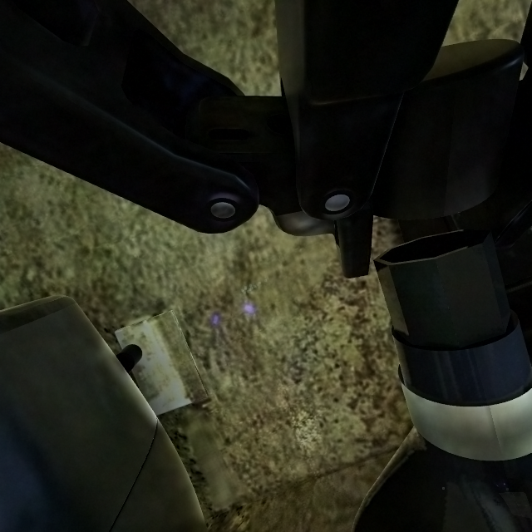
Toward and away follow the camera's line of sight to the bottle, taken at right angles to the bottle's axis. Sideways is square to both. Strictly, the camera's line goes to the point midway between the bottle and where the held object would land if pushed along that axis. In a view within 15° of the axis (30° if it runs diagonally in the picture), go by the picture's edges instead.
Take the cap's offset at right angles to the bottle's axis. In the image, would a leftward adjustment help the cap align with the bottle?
Yes

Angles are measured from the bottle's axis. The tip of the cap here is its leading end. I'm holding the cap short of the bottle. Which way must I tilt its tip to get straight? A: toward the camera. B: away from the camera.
A

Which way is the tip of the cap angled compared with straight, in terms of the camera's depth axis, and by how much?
Away from the camera, 26°

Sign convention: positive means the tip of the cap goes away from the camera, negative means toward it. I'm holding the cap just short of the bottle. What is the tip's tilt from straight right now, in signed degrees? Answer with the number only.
26

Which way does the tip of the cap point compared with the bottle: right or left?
Left

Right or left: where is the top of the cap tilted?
right
